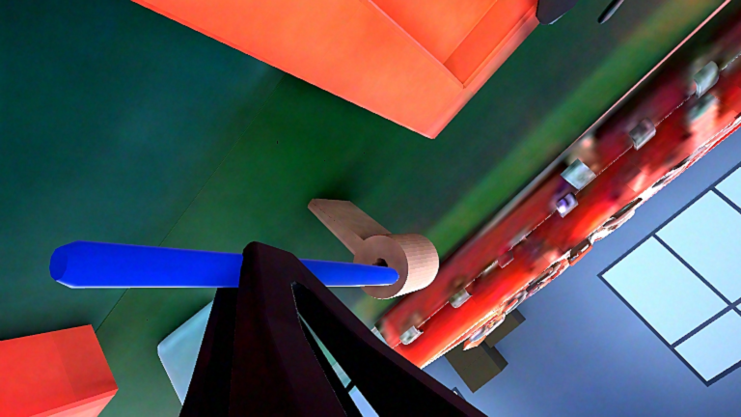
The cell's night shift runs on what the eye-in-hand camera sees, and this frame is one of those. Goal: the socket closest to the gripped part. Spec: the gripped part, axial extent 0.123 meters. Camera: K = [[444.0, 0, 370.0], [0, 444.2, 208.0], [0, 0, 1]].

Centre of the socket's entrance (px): (379, 266)
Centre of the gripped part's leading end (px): (395, 276)
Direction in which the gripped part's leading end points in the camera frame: [0.49, 0.15, 0.86]
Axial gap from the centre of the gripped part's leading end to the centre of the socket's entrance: 2.9 mm
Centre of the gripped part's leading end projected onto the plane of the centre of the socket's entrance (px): (398, 275)
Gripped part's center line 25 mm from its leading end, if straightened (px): (362, 283)
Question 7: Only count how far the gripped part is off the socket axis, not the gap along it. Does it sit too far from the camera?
No.
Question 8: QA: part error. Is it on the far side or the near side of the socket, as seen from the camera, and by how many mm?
Near side, 8.0 mm
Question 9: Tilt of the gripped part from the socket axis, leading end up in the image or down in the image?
Down
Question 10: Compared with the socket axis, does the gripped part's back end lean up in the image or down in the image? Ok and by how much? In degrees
6 deg up
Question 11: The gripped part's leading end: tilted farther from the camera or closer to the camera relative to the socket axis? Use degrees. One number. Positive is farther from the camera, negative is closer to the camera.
3
